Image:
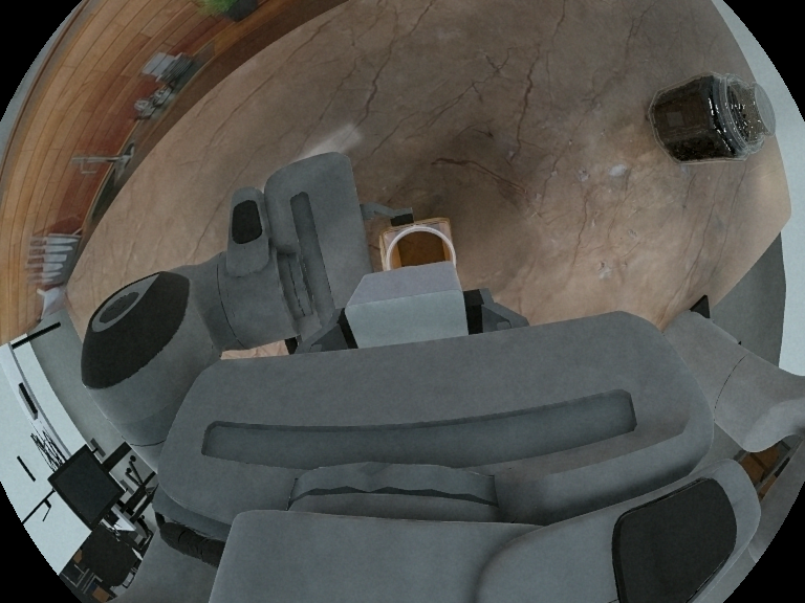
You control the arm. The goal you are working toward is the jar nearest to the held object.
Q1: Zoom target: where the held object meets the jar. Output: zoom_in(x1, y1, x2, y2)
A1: zoom_in(330, 150, 570, 390)
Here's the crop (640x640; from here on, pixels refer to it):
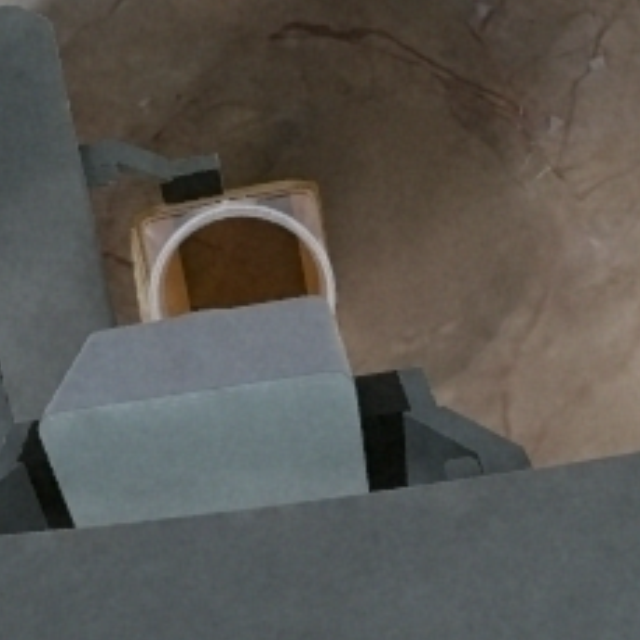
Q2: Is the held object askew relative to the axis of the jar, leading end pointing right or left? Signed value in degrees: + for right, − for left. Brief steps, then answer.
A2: Leading end at [227, 417]
30 mm back along its center line: [220, 505]
If it were straight, that would be at [225, 465]
The difference has a component of 4.7 px left
At about 5.46 px/mm, that's 4.7 / 5.46 = 0.9 mm
Its back end leans asin(0.9 / 30) = 2° that way, so its leading end points right
Answer: 2
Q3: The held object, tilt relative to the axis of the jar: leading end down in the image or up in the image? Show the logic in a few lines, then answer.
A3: Leading end at [227, 417]
30 mm back along its center line: [220, 505]
If it were straight, that would be at [225, 465]
The difference has a component of 42.3 px down in the image
At about 5.04 px/mm, that's 42.3 / 5.04 = 8.4 mm
Its back end leans asin(8.4 / 30) = 16° that way, so its leading end points up in the image
Answer: up
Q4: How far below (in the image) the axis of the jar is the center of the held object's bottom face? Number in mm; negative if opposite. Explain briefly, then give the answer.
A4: Leading end at [227, 417], jar at [243, 300]
Gap along the axis ≈ 42.5 mm
Pushed straight on, it lands at [229, 370]
Its miss has a component of 70.3 px down in the image
Scale that way ≈ 3.7 px/mm
Offset = 70.3 / 3.7 = 19.0 mm
Answer: 19.0
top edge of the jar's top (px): [243, 208]
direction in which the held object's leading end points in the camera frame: [0.08, -0.53, 0.84]
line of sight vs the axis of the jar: 9°
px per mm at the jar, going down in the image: 3.8
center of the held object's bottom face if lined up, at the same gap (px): [245, 331]
